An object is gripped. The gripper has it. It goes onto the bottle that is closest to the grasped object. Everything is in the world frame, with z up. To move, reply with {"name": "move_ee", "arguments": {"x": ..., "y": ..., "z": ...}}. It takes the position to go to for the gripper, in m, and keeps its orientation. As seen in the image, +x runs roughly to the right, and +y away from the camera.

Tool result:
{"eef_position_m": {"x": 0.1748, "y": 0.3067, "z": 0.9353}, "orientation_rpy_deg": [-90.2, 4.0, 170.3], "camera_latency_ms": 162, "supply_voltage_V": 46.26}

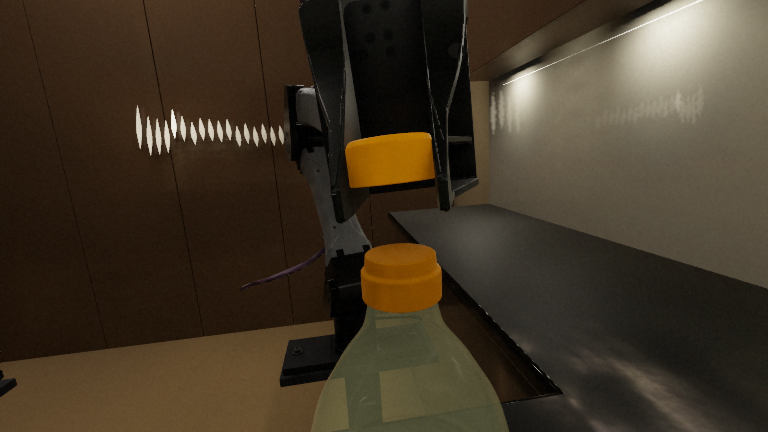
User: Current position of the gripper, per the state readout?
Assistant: {"x": 0.1748, "y": 0.3067, "z": 0.9353}

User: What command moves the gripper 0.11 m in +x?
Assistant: {"name": "move_ee", "arguments": {"x": 0.2848, "y": 0.3067, "z": 0.9353}}
